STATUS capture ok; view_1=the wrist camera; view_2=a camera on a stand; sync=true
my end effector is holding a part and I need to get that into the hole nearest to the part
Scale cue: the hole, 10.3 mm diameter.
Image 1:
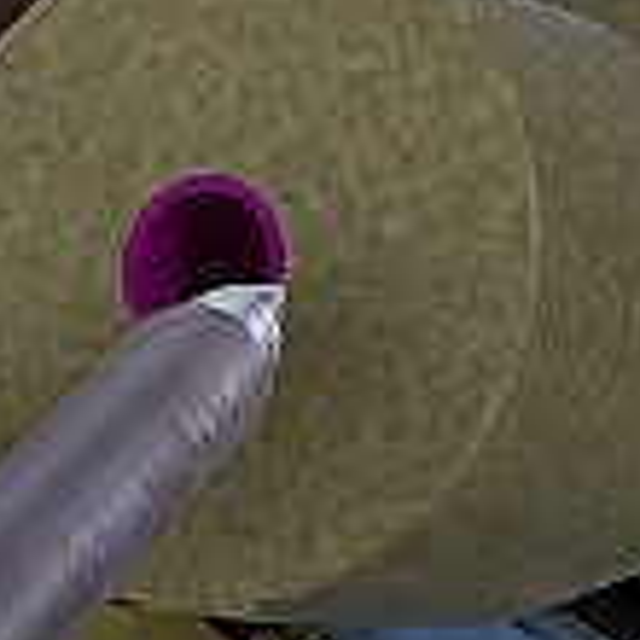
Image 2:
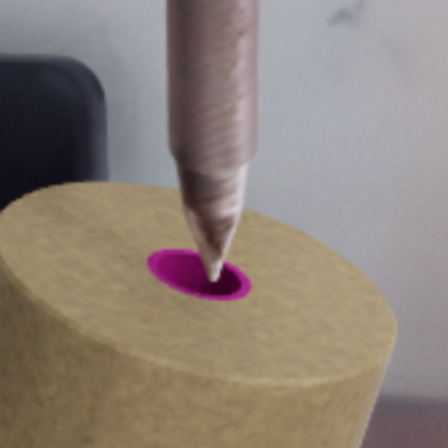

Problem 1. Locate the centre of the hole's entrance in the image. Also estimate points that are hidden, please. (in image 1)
(201, 264)

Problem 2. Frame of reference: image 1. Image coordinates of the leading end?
(276, 290)

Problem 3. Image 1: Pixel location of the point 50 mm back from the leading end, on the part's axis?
(59, 523)

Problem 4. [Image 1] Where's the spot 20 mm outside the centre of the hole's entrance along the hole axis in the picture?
(56, 234)

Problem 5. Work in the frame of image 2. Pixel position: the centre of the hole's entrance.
(199, 274)

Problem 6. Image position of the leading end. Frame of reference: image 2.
(213, 278)

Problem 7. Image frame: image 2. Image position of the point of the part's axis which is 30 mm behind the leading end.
(213, 79)

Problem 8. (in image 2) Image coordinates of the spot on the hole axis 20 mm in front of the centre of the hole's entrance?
(245, 123)

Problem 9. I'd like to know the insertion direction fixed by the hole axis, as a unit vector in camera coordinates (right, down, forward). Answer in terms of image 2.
[-0.31, 0.90, 0.30]

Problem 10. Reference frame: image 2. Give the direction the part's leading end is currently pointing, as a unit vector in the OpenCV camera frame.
[-0.10, 0.77, 0.64]

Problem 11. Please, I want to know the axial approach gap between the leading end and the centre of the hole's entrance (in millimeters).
3.4 mm

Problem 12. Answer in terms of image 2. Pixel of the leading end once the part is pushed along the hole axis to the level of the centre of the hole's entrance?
(205, 304)

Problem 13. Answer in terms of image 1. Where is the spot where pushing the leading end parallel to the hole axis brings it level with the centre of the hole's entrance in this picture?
(299, 295)

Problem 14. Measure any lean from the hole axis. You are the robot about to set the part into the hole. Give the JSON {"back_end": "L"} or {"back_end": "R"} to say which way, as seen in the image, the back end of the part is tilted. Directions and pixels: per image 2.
{"back_end": "L"}

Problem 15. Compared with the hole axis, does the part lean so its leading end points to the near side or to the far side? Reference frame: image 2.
Far side

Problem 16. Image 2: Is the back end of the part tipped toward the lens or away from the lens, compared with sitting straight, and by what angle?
Toward the lens, 21.4°

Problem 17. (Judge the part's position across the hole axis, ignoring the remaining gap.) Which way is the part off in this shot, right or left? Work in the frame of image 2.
It's off to the right.

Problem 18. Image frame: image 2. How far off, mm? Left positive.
-1.7 mm

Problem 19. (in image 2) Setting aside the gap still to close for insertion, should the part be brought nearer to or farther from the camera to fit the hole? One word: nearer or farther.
farther

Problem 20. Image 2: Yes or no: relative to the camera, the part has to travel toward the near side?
No
